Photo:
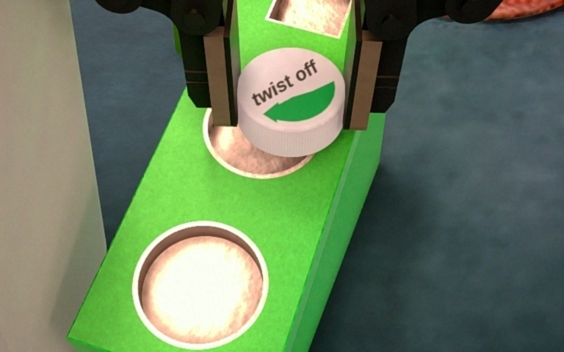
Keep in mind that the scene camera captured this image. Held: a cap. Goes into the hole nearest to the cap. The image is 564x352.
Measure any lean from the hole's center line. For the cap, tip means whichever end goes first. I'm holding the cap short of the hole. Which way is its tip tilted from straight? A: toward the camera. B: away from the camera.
A
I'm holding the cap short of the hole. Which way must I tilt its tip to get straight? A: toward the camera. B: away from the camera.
B
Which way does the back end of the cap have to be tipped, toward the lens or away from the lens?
Toward the lens
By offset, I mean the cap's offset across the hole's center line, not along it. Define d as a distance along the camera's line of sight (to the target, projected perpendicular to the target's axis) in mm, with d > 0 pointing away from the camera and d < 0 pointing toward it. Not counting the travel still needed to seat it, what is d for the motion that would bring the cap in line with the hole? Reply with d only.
-1.7
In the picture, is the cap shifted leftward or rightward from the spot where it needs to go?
It's shifted rightward.
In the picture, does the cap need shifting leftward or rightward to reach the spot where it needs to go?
It needs shifting leftward.
